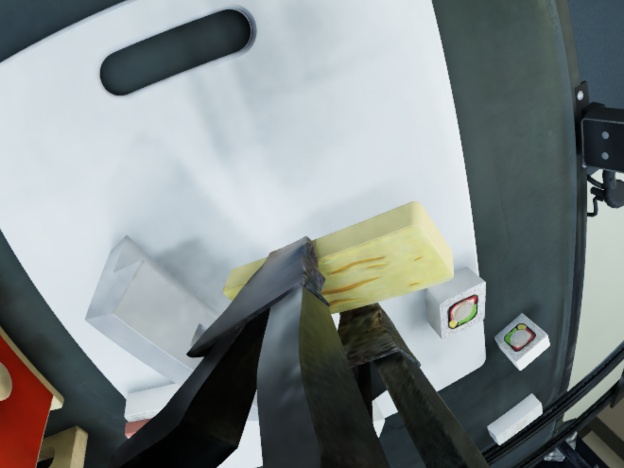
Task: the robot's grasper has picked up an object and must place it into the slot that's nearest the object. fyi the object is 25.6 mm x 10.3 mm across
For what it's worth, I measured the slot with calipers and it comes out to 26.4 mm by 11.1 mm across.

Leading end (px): [247, 300]
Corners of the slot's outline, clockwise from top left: [199, 322], [242, 353], [235, 375], [189, 345]
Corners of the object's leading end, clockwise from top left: [229, 269], [272, 307], [265, 328], [219, 291]
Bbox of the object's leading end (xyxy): [219, 269, 272, 328]
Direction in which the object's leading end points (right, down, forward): [-0.81, 0.41, 0.43]
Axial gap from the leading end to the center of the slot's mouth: 28 mm
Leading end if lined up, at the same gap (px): [263, 343]
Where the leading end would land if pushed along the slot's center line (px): [203, 310]
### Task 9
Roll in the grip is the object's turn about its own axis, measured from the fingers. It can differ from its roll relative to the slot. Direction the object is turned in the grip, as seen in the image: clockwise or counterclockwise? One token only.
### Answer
clockwise
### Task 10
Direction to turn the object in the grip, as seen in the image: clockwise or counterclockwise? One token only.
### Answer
counterclockwise
